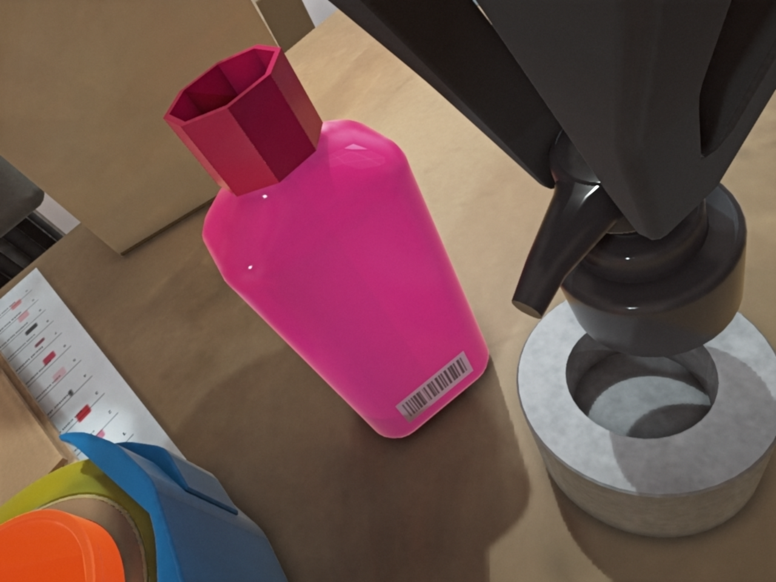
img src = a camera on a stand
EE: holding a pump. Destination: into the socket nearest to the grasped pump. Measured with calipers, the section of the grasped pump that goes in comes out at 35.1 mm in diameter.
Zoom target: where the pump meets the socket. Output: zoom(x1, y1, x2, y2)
zoom(356, 130, 776, 550)
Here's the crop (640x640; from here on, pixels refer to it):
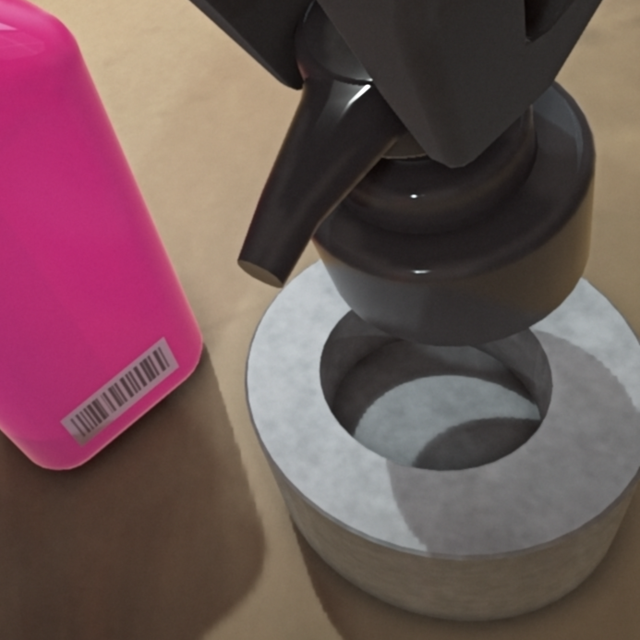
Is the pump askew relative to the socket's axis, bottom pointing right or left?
right
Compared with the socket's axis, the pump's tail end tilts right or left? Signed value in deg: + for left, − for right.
5.5
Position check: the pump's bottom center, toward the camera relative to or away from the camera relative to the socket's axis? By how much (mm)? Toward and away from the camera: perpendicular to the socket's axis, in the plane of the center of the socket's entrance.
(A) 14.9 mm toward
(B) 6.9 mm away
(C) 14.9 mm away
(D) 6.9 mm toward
B
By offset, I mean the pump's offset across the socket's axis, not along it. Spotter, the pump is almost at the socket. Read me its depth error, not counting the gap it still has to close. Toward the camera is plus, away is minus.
-6.9 mm
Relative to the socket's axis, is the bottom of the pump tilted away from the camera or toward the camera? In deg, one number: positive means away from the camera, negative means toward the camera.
8.9
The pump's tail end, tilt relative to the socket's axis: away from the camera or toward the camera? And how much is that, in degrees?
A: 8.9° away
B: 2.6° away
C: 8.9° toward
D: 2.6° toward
C
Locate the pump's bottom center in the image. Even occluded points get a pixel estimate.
(447, 237)
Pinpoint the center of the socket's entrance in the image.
(428, 370)
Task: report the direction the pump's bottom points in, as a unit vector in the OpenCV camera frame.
[0.50, 0.47, 0.73]
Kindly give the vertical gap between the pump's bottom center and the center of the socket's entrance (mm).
29.1
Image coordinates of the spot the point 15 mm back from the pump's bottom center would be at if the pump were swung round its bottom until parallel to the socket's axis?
(446, 169)
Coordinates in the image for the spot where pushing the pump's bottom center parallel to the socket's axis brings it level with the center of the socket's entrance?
(448, 337)
